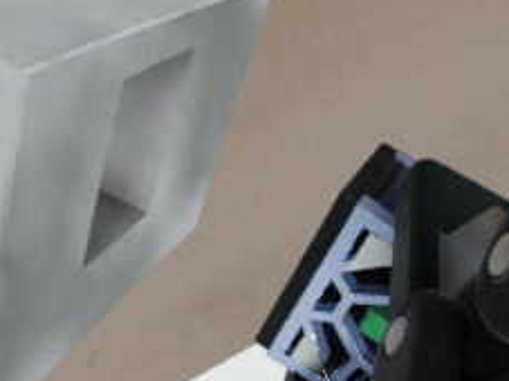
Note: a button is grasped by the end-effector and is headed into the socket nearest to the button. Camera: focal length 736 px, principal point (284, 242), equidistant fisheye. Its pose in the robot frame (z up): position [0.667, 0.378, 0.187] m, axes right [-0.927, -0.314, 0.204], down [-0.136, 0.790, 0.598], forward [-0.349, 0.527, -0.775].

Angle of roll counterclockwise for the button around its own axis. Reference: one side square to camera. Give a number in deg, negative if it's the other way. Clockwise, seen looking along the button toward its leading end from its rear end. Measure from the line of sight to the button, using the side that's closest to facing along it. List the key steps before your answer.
Across its leading end, its midline runs from (277, 309) to (364, 162)
Square to the camera, that would run from (260, 328) to (373, 155)
So it's rolled about 35° counterclockwise
Answer: 35
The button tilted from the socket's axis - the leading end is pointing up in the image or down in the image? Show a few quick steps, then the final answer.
Leading end at (317, 241)
10 mm back along its center line: (367, 274)
If it were straight, that would be at (370, 267)
The difference has a component of 7.6 px down in the image
At about 5.97 px/mm, that's 7.6 / 5.97 = 1.3 mm
Its rear end leans asin(1.3 / 10) = 7° that way, so its leading end points up in the image
Answer: up
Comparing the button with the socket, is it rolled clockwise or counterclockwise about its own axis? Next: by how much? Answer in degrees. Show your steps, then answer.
Across its leading end, its midline runs from (277, 309) to (364, 162)
Matched to the socket, that would run from (275, 312) to (366, 160)
So it's rolled about 4° counterclockwise
Answer: counterclockwise, 4°
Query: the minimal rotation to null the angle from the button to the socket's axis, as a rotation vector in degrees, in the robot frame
[4, -3, 6]
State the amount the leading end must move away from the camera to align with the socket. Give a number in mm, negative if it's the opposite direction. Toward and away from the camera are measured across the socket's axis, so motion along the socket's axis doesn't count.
-4.0
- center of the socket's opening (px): (137, 156)
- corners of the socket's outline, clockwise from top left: (124, 79), (195, 45), (148, 213), (81, 270)
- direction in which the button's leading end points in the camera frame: [-0.83, -0.55, 0.11]
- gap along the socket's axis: 33.8 mm
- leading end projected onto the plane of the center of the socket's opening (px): (145, 158)
